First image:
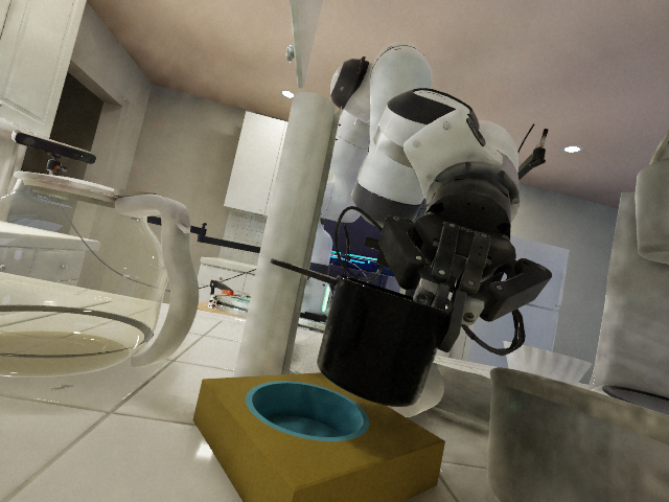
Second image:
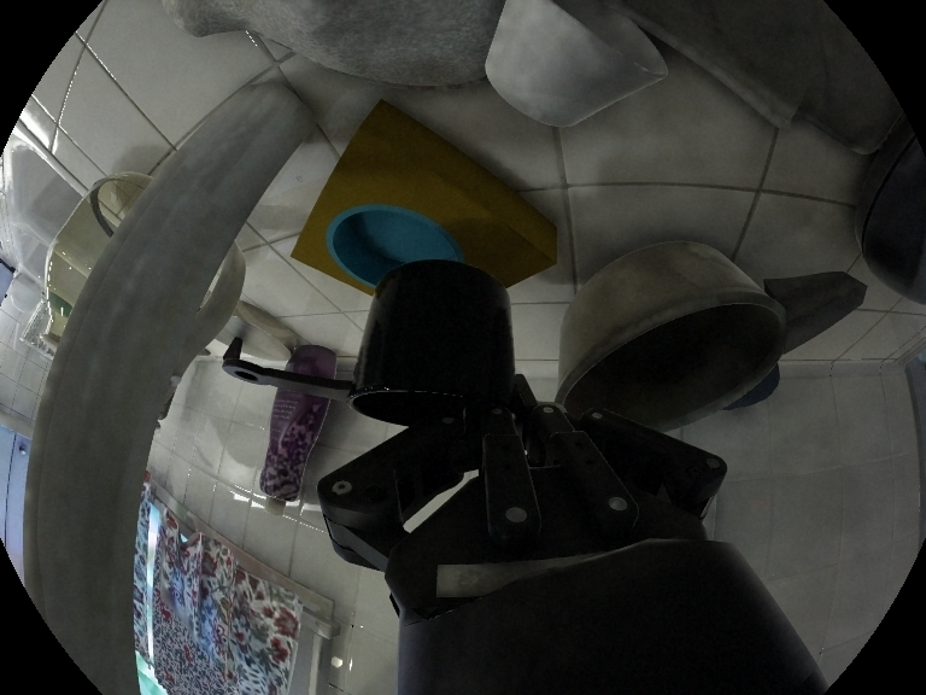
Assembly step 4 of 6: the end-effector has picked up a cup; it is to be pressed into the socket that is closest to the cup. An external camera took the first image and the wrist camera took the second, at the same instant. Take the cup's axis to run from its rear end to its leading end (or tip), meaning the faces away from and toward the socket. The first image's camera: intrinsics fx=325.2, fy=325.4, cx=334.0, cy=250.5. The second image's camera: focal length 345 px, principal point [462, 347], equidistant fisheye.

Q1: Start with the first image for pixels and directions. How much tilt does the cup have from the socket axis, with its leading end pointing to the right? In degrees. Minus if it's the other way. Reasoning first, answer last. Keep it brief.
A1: Leading end at [365, 381]
50 mm back along its center line: [387, 308]
If it were straight, that would be at [380, 306]
The difference has a component of 7.2 px to the right
At about 1.51 px/mm, that's 7.2 / 1.51 = 4.8 mm
Its rear end leans asin(4.8 / 50) = 6° that way, so its leading end points to the left
Final answer: -6
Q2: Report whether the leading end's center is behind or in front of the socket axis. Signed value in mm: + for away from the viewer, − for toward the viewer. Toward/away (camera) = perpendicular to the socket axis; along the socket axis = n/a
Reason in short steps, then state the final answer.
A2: The first image: leading end at [365, 381], socket at [308, 406]
The second image: leading end at [442, 298], socket at [393, 257]
Let g be the gap along the axis, d the offset away from the first image's camera, and s the offset to the right in the first image
s ≈ 34.1 mm
In the first image it looks 21.9 mm out along the axis: 0.92 g + 0.38 d - 0.03 s = 21.9
In the second image it looks 12.2 mm out along the axis: 0.81 g - 0.52 d - 0.27 s = 12.2
Solving: g = 25.5 mm, d = -1.4 mm
Final answer: -1.4
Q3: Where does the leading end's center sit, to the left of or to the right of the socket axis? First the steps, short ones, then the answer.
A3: Leading end at [365, 381], socket at [308, 406]
Gap along the axis ≈ 25.4 mm
Pushed straight in, it lands at [357, 419]
Its miss has a component of 51.5 px to the right
Scale that way ≈ 1.51 px/mm
Offset = 51.5 / 1.51 = 34.1 mm
Final answer: Right
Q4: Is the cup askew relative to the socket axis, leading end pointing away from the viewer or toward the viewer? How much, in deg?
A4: 1° away
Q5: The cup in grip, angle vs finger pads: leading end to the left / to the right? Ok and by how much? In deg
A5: 4° right
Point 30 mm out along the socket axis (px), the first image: [317, 361]
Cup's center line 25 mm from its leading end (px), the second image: [438, 341]
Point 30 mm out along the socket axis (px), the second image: [379, 300]
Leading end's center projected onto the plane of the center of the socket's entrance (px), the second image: [451, 260]
